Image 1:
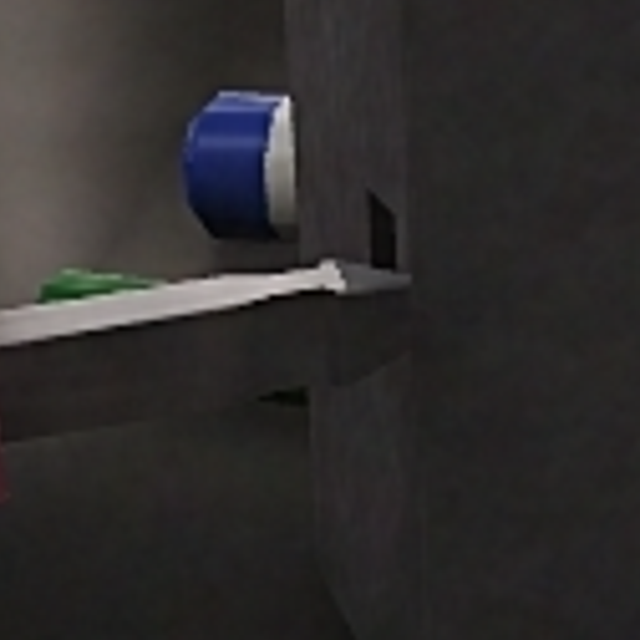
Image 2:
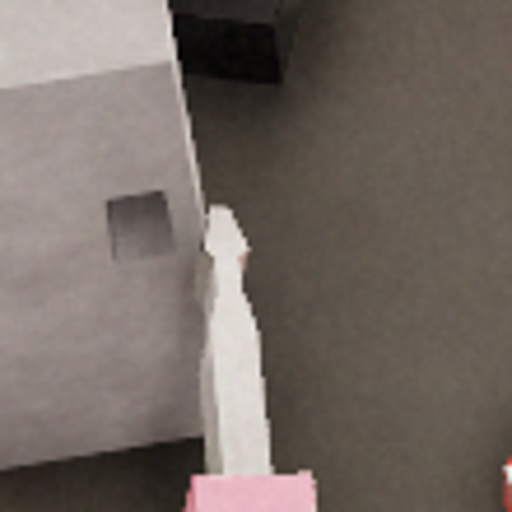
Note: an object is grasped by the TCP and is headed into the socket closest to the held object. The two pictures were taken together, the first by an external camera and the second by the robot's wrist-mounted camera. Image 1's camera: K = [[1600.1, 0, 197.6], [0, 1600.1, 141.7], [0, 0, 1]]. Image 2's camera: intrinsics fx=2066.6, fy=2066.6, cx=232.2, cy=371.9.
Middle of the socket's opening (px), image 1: (383, 266)
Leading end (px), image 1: (411, 312)
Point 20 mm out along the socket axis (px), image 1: (163, 301)
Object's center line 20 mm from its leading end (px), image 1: (176, 349)
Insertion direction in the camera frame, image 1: [0.97, -0.14, 0.19]
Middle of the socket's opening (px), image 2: (138, 227)
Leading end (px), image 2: (215, 223)
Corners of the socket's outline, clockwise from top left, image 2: (97, 200), (164, 189), (177, 253), (113, 263)
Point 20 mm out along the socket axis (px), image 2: (159, 381)
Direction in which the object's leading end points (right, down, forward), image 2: [-0.08, -0.86, 0.50]
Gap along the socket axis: 0.5 mm
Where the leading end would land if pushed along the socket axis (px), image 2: (214, 219)
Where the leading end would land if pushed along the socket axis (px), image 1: (417, 311)

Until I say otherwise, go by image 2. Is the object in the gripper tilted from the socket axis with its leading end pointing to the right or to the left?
Right

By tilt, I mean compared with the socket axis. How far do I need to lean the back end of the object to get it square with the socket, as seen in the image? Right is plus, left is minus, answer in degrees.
3°

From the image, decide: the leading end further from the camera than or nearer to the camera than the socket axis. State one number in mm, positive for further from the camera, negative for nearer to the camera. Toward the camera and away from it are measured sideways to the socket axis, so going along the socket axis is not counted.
0.6

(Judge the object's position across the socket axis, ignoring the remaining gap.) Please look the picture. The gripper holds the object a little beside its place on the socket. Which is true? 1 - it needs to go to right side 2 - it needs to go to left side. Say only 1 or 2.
2

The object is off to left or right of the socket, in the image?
Right

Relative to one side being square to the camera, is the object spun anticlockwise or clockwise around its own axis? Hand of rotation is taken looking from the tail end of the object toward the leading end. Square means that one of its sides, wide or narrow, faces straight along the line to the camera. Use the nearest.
Clockwise

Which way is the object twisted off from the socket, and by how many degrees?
Clockwise, 13°

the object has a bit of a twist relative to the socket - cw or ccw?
cw
